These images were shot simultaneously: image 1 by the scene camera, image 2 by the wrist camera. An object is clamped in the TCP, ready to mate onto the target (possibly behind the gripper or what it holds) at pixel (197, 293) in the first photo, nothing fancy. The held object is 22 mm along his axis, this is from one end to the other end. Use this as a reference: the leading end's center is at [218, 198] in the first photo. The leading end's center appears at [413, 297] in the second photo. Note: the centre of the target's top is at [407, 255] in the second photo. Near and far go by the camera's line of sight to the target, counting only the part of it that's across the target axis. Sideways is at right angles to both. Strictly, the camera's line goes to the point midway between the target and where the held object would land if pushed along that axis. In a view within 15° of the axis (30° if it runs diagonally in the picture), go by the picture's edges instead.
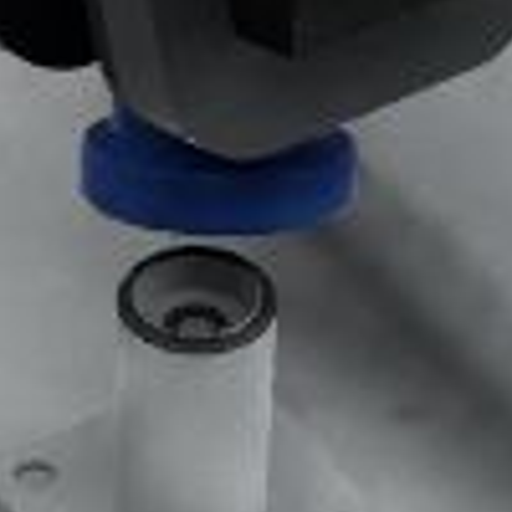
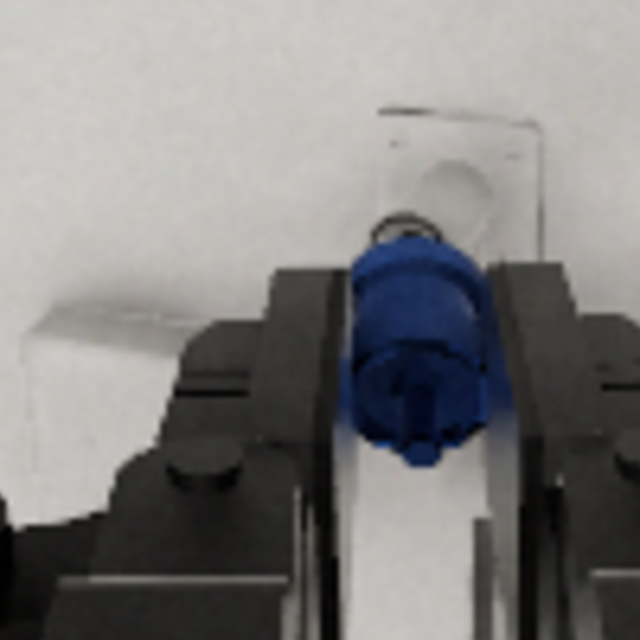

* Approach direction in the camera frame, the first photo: [-0.10, 0.77, 0.63]
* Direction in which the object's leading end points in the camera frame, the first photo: [-0.05, 0.96, 0.28]
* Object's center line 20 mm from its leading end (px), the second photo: [418, 437]
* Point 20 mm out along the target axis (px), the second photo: [331, 343]
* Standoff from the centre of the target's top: 4.1 mm
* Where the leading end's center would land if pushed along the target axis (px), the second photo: [427, 280]
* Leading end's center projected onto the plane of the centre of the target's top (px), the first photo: [215, 257]
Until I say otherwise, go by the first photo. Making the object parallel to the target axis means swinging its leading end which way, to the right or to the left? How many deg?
Left, 1 degree
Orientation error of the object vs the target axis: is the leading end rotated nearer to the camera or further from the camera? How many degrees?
Nearer, 23 degrees
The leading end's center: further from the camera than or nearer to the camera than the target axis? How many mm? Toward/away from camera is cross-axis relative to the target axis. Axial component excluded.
Further, 3.0 mm
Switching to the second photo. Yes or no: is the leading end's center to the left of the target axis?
No
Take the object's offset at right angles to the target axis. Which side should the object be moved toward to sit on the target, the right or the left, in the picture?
left
